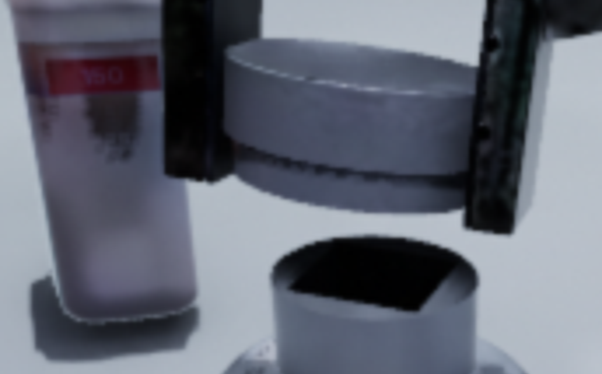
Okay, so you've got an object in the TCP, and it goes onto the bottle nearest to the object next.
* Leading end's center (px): (358, 181)
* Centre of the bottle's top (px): (375, 275)
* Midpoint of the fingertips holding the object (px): (355, 201)
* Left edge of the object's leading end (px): (233, 168)
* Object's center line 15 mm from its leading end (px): (364, 74)
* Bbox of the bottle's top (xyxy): [269, 235, 478, 320]
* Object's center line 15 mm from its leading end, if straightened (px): (355, 76)
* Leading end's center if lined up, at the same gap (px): (373, 186)
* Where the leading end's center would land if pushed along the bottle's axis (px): (360, 269)

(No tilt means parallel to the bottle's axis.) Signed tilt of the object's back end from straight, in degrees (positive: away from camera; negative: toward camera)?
+7°

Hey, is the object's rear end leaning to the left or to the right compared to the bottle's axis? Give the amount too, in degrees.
Right, 5°

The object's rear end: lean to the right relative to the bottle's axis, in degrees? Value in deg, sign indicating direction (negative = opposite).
5

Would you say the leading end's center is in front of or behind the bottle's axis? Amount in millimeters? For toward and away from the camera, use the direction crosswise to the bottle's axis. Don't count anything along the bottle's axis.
Behind, 2 mm

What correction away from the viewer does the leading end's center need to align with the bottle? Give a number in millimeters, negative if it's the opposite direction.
-2

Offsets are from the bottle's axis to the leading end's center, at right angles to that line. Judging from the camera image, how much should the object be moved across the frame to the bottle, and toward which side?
2 mm toward the right

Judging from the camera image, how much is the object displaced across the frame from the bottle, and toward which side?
2 mm toward the left
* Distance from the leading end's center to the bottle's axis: 3 mm
